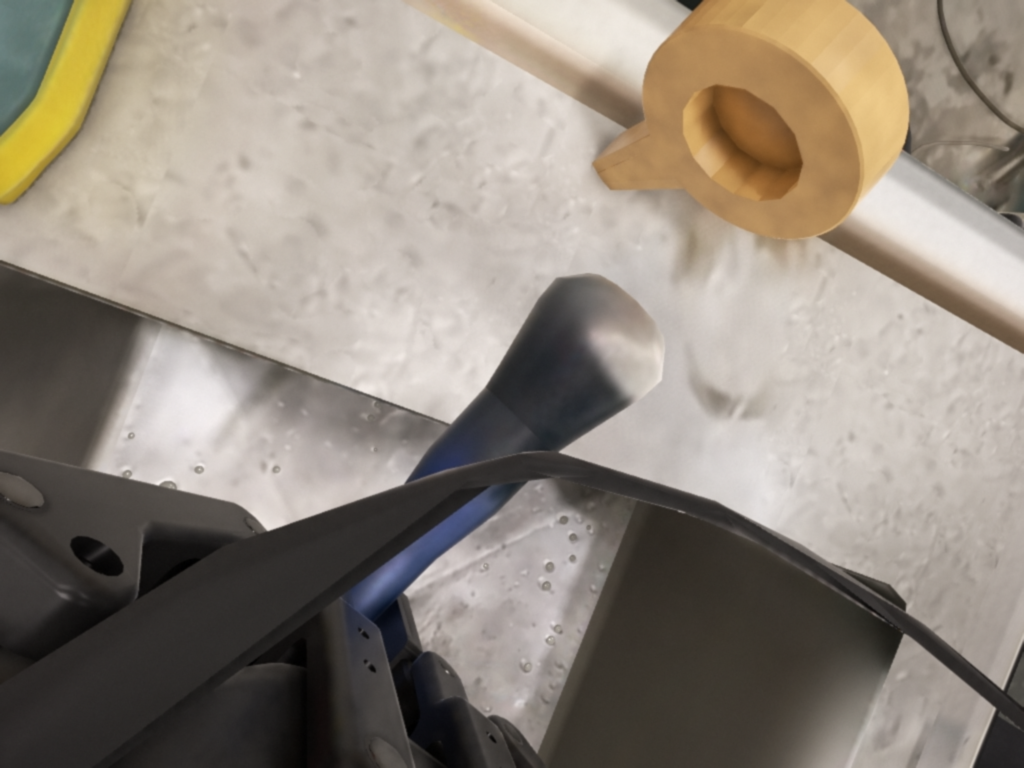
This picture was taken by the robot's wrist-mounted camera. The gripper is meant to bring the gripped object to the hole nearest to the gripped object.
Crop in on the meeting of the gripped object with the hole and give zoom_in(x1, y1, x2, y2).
zoom_in(280, 30, 860, 610)
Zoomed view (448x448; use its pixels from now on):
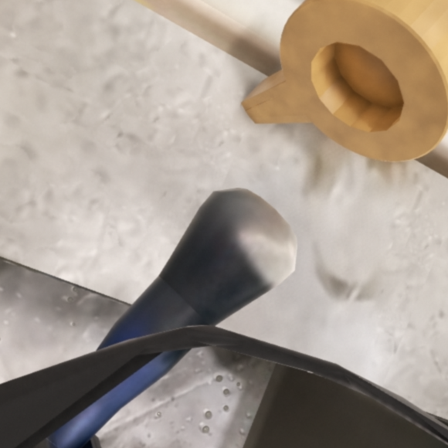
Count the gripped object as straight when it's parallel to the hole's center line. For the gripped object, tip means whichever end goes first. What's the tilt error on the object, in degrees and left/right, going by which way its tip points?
2° right
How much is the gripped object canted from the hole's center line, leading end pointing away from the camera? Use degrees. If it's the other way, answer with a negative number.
-2
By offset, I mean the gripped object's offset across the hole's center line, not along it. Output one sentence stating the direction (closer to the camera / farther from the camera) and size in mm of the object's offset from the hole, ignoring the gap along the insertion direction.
The object is 6.5 mm closer to the camera.
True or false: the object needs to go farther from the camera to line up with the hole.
True
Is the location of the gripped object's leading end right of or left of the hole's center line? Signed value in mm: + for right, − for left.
8.0
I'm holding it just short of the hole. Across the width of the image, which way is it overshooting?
To the right.
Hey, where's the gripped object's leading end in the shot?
[265, 218]
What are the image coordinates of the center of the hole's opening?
[354, 90]
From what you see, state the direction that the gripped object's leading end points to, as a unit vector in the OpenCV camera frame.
[0.70, -0.71, 0.06]
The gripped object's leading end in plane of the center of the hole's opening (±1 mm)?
no
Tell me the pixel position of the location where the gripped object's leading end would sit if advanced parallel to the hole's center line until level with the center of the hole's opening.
[378, 95]
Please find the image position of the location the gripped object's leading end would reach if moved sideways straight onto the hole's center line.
[245, 207]
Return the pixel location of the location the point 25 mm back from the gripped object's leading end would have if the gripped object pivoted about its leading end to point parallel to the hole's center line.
[218, 269]
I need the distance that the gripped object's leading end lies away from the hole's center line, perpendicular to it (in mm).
10.3
